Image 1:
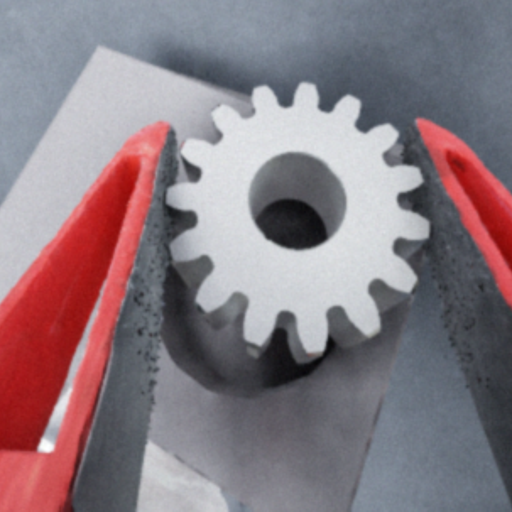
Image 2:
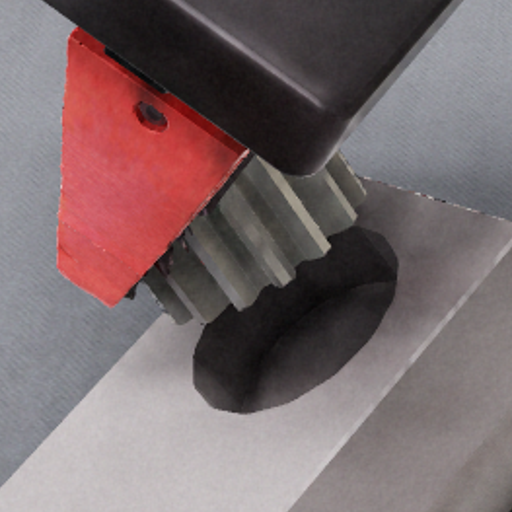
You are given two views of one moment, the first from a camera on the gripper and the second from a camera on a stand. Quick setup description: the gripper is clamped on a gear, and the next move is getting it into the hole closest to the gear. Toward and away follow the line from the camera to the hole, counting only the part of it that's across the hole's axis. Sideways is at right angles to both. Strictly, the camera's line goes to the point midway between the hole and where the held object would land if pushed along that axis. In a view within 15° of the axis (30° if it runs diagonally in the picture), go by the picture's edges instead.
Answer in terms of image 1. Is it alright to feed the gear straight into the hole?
Not yet. Tilt the gear's tail end 12 deg left and 7 deg down in the image, pivoting on its leading end. Shift the gear 10 mm left and 6 mm down in the image. Then guide it straight in.
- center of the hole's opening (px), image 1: x=247, y=273
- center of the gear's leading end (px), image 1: x=289, y=237
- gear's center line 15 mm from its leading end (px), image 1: x=293, y=217
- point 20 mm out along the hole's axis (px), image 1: x=221, y=267
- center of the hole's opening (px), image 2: x=293, y=316
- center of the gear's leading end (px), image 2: x=267, y=251
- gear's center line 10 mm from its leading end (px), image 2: x=235, y=207
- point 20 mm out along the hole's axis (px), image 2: x=227, y=240
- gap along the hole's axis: 7 mm
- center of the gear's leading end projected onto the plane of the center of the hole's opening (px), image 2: x=288, y=276
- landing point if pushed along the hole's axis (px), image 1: x=294, y=241
